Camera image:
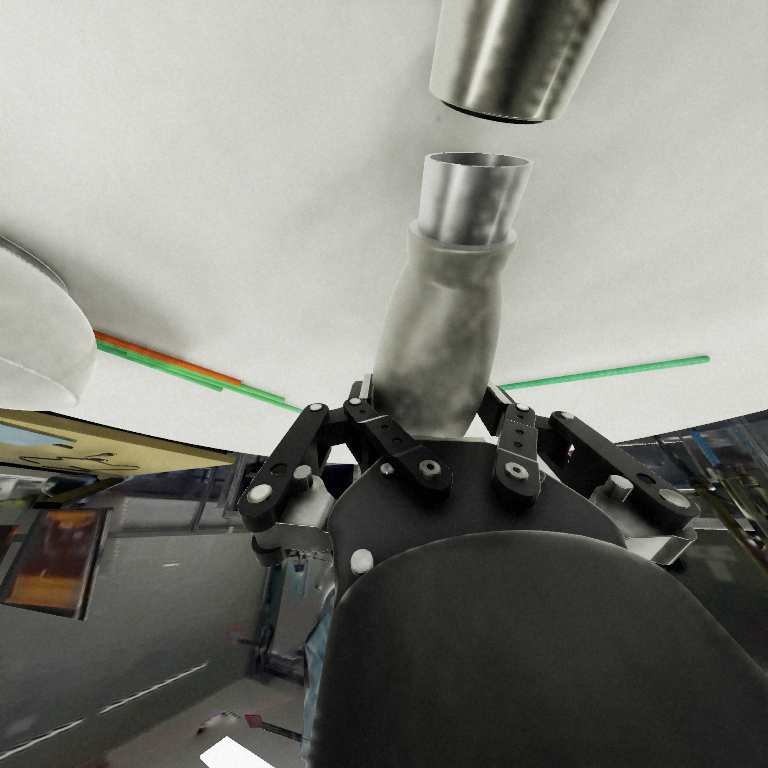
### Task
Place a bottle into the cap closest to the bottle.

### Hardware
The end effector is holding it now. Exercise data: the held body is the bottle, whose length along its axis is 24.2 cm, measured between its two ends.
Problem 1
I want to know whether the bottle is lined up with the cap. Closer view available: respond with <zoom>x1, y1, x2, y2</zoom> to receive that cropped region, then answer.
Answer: <zoom>330, 30, 700, 400</zoom>
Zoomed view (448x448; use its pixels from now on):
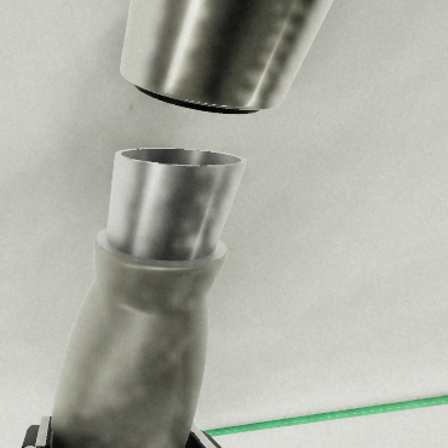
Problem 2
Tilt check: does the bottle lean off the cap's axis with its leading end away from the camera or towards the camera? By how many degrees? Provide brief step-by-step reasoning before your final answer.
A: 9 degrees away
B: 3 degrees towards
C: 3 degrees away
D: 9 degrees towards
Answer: Leading end at [179, 155]
50 mm back along its center line: [137, 335]
If it were straight, that would be at [126, 320]
The difference has a component of 12.7 px towards the camera
At about 1.68 px/mm, that's 12.7 / 1.68 = 7.6 mm
Its back end leans asin(7.6 / 50) = 9° that way, so its leading end points away from the camera
So: A
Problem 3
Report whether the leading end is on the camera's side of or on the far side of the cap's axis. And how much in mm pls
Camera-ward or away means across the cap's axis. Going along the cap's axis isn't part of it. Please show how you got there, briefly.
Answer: Leading end at [179, 155], cap at [197, 92]
Gap along the axis ≈ 7.0 mm
Pushed straight in, it lands at [192, 115]
Its miss has a component of 22.9 px towards the camera
Scale that way ≈ 1.01 px/mm
Offset = 22.9 / 1.01 = 22.7 mm
So: Camera's side, 22.7 mm
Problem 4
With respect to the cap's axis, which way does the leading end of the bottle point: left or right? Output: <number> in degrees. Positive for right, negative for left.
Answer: -7
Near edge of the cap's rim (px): [191, 108]
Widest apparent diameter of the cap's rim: 127 px
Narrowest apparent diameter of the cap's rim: 30 px
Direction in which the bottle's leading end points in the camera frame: [0.01, -0.65, -0.76]
